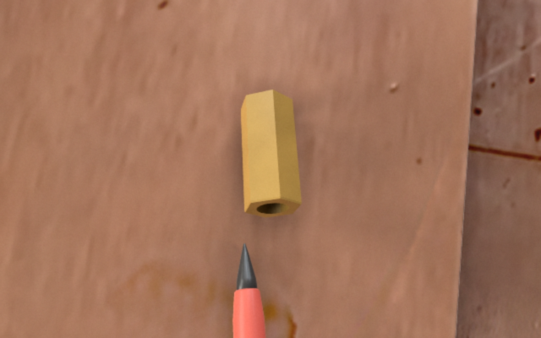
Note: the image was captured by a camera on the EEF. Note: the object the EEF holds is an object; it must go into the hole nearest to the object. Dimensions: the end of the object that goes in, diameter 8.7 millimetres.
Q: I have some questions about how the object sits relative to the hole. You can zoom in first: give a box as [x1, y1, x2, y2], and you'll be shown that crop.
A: [140, 158, 320, 338]
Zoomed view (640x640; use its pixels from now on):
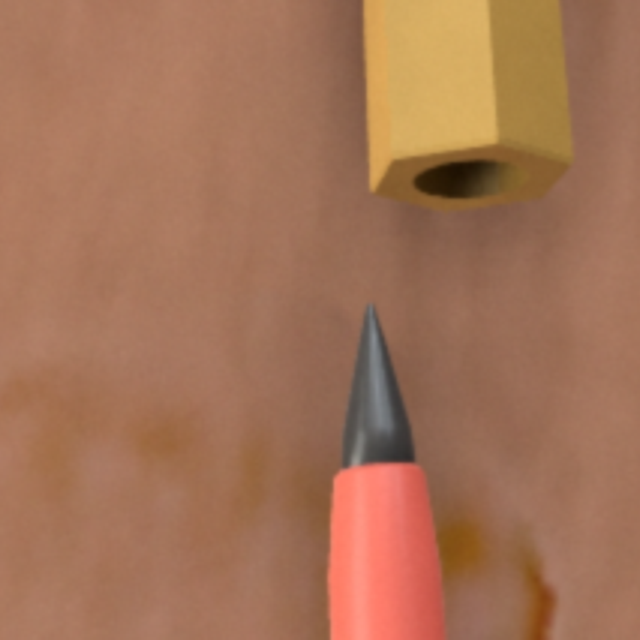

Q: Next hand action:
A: Move the object 8.9 mm to the right and 3.5 mm nearer to the camera. Then push it straight in.

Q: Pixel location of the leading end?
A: [370, 305]

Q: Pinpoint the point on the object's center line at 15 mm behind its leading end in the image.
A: [380, 488]

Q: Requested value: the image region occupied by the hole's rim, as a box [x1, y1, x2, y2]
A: [413, 160, 527, 198]

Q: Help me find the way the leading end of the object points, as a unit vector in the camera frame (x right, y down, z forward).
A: [-0.08, -0.92, 0.39]

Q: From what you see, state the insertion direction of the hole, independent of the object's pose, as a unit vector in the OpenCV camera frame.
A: [-0.06, -0.91, 0.40]

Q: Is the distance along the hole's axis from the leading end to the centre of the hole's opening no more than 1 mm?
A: No

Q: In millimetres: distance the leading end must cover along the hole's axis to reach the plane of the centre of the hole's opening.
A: 9.4 mm

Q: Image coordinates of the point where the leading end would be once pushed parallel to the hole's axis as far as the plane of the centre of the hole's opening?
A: [366, 198]
